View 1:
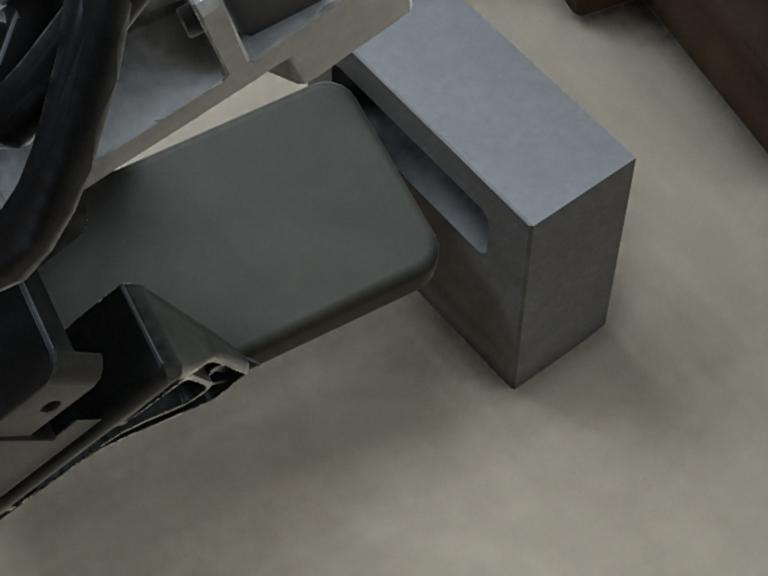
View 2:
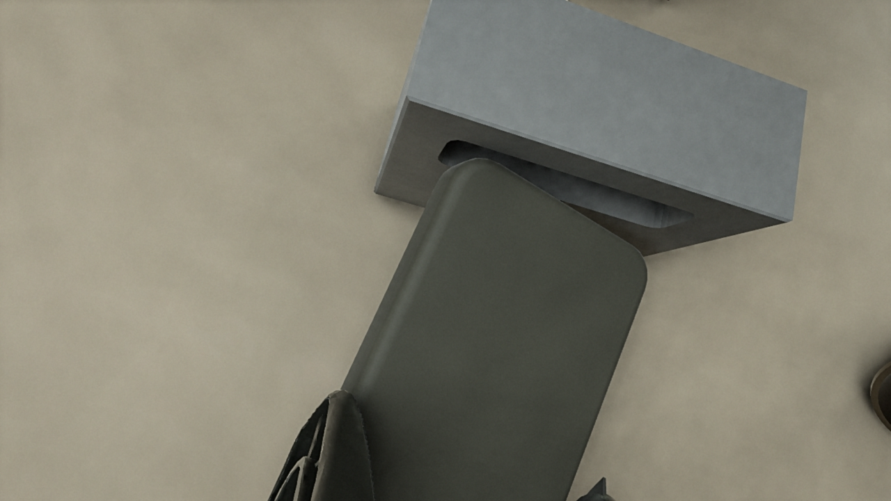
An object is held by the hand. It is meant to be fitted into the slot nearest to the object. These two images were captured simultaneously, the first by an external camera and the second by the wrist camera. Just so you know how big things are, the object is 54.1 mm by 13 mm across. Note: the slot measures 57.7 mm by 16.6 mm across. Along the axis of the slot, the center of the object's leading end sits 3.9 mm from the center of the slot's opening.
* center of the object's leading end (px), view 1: [394, 172]
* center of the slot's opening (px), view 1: [407, 157]
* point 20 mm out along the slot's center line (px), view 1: [338, 201]
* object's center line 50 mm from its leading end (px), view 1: [199, 261]
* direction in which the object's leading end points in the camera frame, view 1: [0.88, -0.41, 0.22]
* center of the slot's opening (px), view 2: [564, 188]
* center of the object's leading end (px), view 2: [557, 206]
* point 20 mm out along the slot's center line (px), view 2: [547, 274]
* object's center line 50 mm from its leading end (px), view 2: [469, 416]
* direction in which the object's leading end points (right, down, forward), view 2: [0.41, -0.90, 0.18]
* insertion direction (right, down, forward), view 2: [0.23, -0.95, 0.19]
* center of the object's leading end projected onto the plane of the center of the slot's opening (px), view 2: [560, 190]
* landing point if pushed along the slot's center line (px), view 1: [407, 164]
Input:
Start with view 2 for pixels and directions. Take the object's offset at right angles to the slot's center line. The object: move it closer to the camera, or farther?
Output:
Closer
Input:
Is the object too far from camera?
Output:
Yes
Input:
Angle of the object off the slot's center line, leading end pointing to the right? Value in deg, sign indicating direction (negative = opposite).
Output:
11
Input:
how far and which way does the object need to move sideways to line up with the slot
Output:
0.8 mm right
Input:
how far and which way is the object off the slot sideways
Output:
0.8 mm left
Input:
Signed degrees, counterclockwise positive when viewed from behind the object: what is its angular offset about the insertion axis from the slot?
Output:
-11
